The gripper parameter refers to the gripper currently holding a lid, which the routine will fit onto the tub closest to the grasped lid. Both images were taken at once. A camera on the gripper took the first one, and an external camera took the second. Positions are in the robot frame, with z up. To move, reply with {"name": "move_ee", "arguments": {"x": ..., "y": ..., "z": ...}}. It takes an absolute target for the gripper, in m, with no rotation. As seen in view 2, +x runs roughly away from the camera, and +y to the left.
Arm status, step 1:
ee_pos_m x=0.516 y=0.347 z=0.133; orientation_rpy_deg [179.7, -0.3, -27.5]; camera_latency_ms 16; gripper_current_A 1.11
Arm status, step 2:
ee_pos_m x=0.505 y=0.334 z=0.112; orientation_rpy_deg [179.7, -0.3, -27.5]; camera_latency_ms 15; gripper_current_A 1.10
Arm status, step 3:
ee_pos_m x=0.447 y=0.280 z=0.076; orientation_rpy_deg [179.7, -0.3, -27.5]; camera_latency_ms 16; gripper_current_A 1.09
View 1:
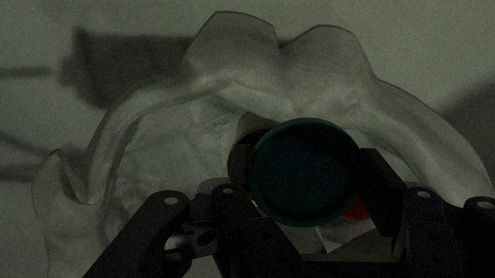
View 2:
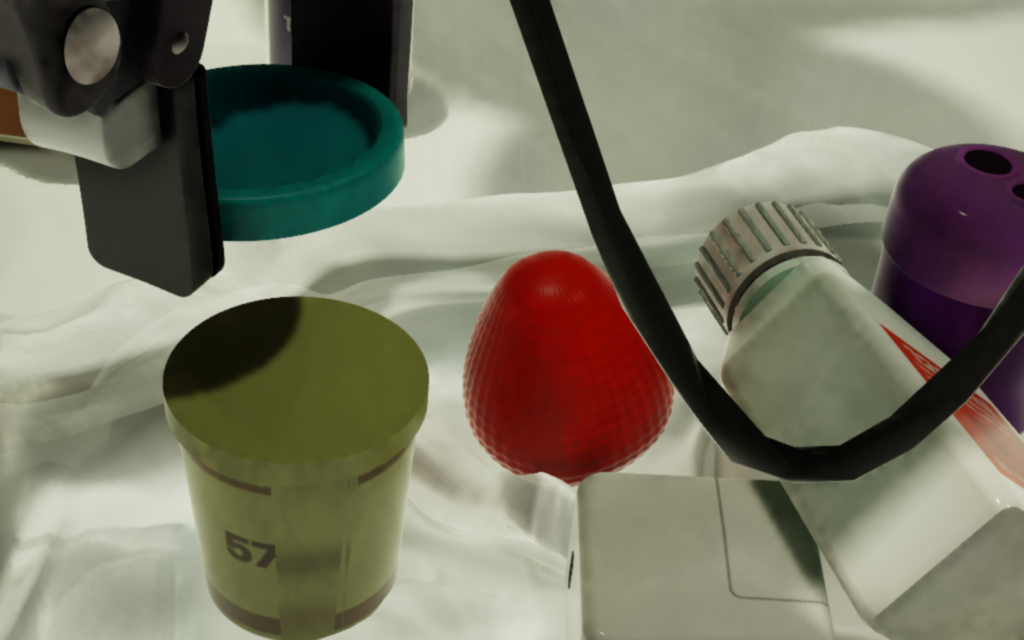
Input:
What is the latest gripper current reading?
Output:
1.09 A
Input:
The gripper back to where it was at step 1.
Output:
{"name": "move_ee", "arguments": {"x": 0.516, "y": 0.347, "z": 0.133}}
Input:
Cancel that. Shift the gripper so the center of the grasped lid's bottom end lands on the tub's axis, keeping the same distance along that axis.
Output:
{"name": "move_ee", "arguments": {"x": 0.429, "y": 0.272, "z": 0.076}}
